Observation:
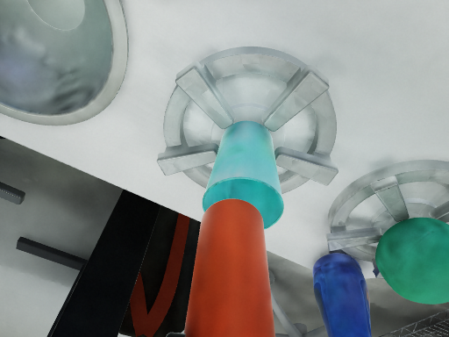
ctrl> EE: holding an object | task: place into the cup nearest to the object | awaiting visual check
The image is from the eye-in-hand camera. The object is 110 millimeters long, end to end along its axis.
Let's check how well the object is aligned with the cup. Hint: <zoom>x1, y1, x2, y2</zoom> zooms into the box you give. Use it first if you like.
<zoom>130, 87, 380, 337</zoom>
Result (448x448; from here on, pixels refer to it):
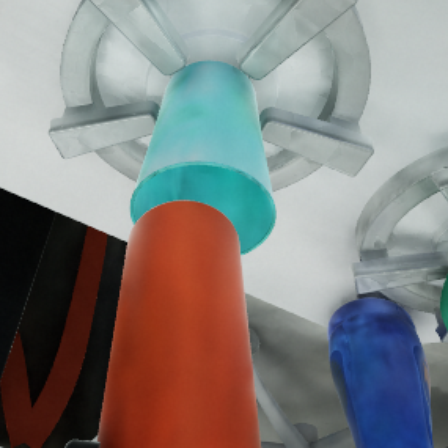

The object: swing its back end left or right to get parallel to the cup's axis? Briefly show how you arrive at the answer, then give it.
Leading end at (183, 244)
50 mm back along its center line: (186, 378)
If it were straight, that would be at (167, 405)
The difference has a component of 16.7 px right
At about 4.21 px/mm, that's 16.7 / 4.21 = 4.0 mm
Its back end leans asin(4.0 / 50) = 5° that way, so its leading end points left
Final answer: left

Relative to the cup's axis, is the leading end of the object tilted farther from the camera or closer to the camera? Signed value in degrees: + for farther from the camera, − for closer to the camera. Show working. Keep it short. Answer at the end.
If it were straight, the object would be seen about 51° from end-on
It's seen about 38° from end-on
Its back end leans 51 - 38 = 13° closer to the camera, so its leading end points farther from the camera
Final answer: 13
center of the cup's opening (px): (201, 216)
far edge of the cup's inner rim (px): (197, 259)
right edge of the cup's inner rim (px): (271, 222)
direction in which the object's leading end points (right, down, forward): [0.01, -0.46, 0.89]
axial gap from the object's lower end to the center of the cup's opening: 12.1 mm
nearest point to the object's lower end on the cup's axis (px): (199, 245)
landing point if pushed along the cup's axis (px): (186, 216)
